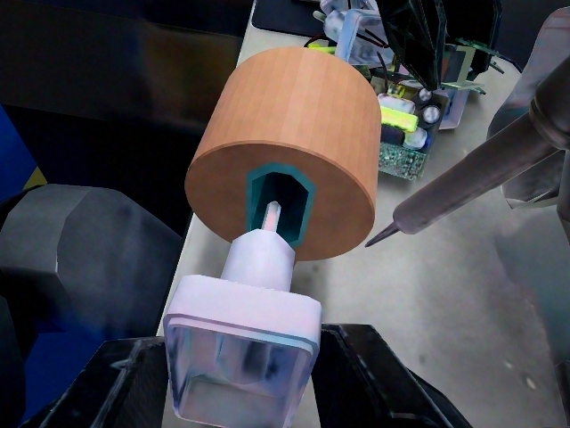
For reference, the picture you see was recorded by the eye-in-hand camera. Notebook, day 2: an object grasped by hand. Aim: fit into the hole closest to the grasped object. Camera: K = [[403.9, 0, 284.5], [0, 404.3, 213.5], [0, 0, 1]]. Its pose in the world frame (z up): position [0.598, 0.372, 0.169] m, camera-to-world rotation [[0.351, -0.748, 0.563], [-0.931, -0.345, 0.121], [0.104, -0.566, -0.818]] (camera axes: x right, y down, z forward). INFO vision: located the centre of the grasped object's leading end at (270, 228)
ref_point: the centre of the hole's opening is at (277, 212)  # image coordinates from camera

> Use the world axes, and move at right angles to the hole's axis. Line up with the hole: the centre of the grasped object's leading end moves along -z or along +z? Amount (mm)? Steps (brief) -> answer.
Move right ≈ 0.7 mm, along [0.17, -0.98, -0.05]
Move farther from the camera ≈ -0.4 mm, along [-0.01, 0.05, -1.00]
z: 0.7 × -0.05 + -0.4 × -1.0 = 0.4 mm
So: +z, 0.4 mm

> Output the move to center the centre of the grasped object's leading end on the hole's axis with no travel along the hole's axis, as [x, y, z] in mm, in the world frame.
[0.1, -0.7, 0.4]

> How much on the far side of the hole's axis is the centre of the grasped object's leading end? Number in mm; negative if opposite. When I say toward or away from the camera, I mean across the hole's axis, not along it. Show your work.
Leading end at (270, 228), hole at (277, 212)
Gap along the axis ≈ 5.7 mm
Pushed straight in, it lands at (274, 212)
Its miss has a component of 0.8 px farther from the camera
Scale that way ≈ 1.91 px/mm
Offset = 0.8 / 1.91 = 0.4 mm
So: 0.4

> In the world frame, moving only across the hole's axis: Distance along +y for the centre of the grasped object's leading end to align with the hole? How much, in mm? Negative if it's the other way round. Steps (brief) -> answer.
Move right ≈ 0.7 mm, along [0.17, -0.98, -0.05]
Move farther from the camera ≈ -0.4 mm, along [-0.01, 0.05, -1.00]
y: 0.7 × -0.98 + -0.4 × 0.05 = -0.7 mm
So: -0.7

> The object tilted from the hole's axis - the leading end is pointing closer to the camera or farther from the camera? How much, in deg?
Farther, 13°

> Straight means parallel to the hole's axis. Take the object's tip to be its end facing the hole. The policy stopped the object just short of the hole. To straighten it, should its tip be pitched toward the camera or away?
Its tip should be pitched toward the camera.

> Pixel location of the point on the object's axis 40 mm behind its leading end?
(242, 351)
